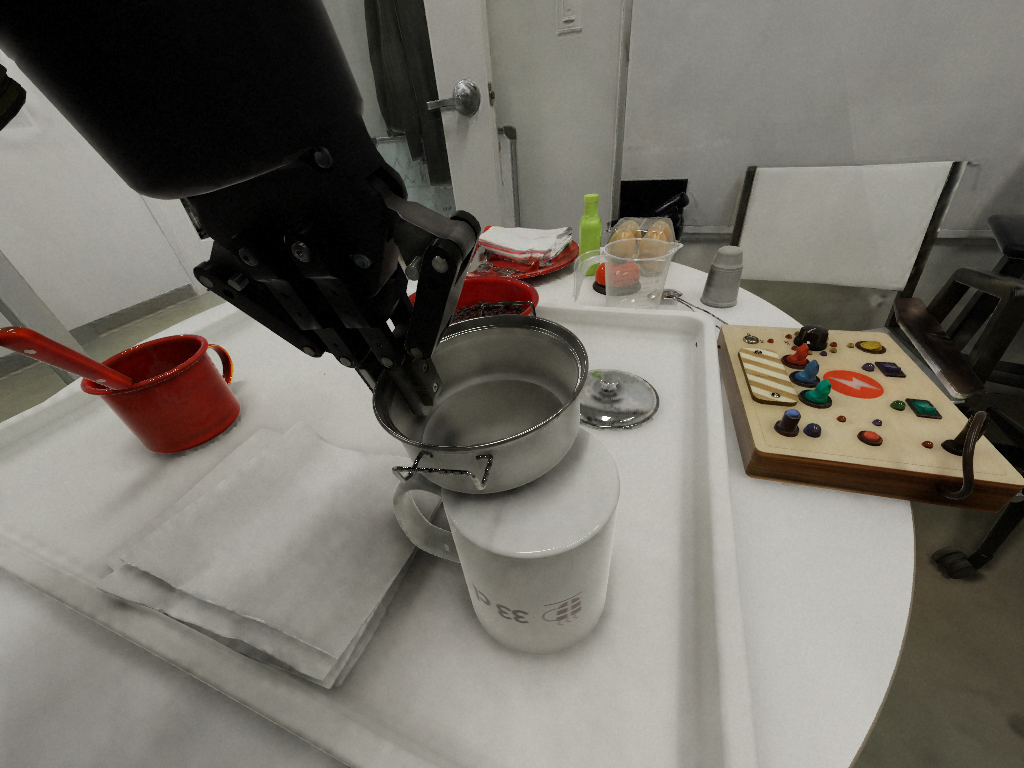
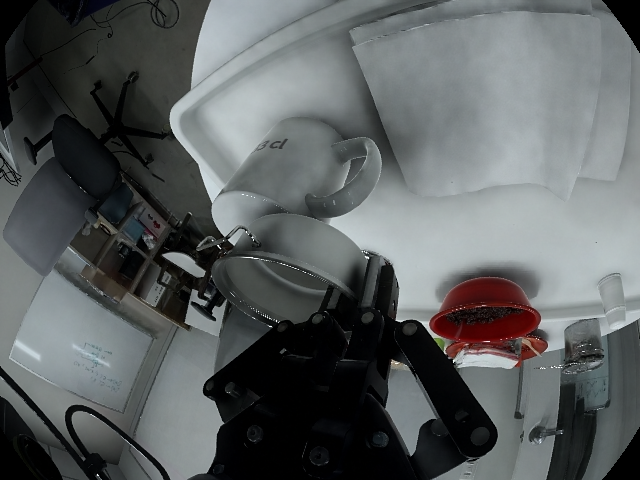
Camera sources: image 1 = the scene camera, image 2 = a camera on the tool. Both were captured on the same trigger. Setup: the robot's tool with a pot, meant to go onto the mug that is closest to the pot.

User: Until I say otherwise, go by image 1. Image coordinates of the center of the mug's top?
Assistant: [528, 472]
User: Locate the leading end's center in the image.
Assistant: [494, 426]
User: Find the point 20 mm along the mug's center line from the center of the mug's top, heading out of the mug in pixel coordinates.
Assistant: [526, 441]
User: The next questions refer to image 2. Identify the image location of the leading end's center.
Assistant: [305, 258]
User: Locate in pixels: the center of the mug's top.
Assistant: [261, 236]
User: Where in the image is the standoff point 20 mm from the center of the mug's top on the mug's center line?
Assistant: [249, 260]
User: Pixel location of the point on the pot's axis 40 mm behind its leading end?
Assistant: [285, 310]
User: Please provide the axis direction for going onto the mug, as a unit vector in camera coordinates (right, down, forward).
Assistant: [0.29, -0.78, 0.55]
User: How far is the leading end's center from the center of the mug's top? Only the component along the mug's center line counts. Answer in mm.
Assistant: 4 mm
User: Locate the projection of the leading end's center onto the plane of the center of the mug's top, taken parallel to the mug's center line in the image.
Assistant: [307, 254]
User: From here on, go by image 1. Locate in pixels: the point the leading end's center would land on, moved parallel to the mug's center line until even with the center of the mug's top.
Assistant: [495, 431]
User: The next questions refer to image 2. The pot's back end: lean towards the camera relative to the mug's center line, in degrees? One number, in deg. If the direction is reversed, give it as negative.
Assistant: 5
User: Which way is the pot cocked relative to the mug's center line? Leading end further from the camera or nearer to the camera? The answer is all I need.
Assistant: further
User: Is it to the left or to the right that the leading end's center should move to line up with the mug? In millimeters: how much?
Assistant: left, 34 mm
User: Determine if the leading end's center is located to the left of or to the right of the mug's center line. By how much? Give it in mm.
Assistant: right, 34 mm
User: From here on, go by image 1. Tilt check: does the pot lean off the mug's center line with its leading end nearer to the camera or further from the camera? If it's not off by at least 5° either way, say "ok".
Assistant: ok
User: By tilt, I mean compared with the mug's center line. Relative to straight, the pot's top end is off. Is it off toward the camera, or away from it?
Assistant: toward
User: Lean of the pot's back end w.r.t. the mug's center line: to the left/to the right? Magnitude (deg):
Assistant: left, 5°
